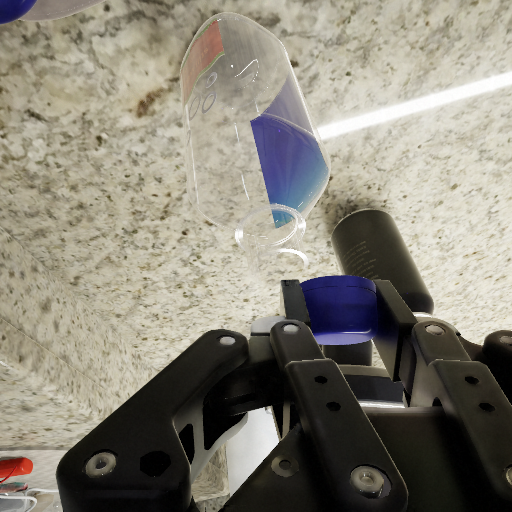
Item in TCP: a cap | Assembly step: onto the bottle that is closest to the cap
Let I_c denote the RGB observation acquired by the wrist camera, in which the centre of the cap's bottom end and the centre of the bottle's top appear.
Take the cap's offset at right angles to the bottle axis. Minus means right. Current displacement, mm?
-19.5 mm
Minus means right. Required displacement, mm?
19.5 mm
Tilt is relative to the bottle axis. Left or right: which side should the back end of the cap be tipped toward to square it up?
Right
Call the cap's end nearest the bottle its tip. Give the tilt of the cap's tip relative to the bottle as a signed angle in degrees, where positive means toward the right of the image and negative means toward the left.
+12°
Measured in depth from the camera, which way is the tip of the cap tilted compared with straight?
Toward the camera
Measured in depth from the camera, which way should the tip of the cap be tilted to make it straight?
Away from the camera
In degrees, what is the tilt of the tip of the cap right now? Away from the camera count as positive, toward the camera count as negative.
-16°
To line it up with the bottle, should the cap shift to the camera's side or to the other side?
the other side
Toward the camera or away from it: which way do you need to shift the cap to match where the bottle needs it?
Away
